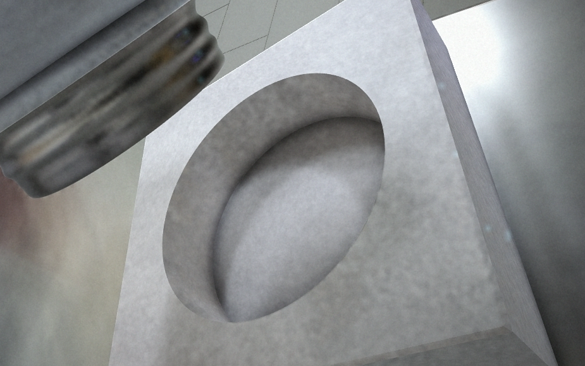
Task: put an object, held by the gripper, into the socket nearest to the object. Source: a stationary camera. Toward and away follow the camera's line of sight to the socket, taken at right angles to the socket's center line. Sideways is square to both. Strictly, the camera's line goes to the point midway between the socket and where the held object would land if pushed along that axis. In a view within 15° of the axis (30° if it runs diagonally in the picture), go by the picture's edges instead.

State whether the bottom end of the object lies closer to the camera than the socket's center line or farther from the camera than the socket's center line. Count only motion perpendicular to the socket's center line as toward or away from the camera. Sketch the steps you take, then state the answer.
Leading end at (129, 123), socket at (258, 186)
Gap along the axis ≈ 38.8 mm
Pushed straight in, it lands at (232, 195)
Its miss has a component of 16.4 px farther from the camera
Scale that way ≈ 2.16 px/mm
Offset = 16.4 / 2.16 = 7.6 mm
=> Farther
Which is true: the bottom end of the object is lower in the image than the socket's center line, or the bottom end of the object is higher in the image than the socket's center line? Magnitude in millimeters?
Lower, 6.4 mm
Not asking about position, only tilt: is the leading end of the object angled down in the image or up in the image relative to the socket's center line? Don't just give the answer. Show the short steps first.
Leading end at (129, 123)
20 mm back along its center line: (75, 52)
If it were straight, that would be at (58, 74)
The difference has a component of 26.9 px up in the image
At about 4.45 px/mm, that's 26.9 / 4.45 = 6.0 mm
Its tail end leans asin(6.0 / 20) = 17° that way, so its leading end points down in the image
=> Down
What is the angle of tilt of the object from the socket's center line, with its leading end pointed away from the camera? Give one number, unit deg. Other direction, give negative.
-16
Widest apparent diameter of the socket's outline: 279 px
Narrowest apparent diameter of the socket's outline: 182 px
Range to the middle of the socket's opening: 14.3 cm
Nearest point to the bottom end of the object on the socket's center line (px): (156, 109)
